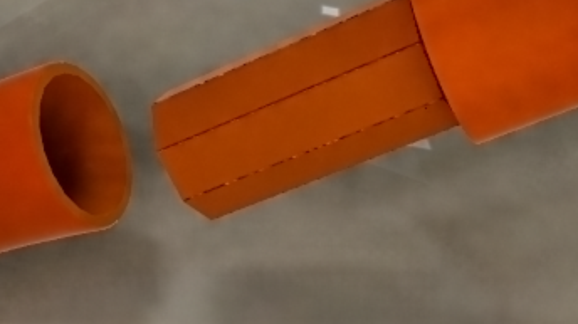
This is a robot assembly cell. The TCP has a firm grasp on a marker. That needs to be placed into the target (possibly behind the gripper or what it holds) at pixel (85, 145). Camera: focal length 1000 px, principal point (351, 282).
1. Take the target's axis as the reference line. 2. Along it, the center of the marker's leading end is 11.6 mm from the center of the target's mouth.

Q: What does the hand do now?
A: Tilt the marker's rear end 7 degrees down in the image, pivoting on its leading end. Move the marker 3.7 mm up in the image and 1.1 mm farther from the camera. Then push it straight in.

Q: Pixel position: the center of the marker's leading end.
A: (190, 155)

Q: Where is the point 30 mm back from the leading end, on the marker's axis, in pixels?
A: (475, 38)

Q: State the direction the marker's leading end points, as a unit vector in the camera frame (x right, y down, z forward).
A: [-0.90, 0.31, 0.31]

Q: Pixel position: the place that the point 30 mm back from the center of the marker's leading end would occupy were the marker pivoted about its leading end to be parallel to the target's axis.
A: (486, 78)

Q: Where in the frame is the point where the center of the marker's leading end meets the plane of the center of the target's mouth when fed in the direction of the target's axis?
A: (90, 181)
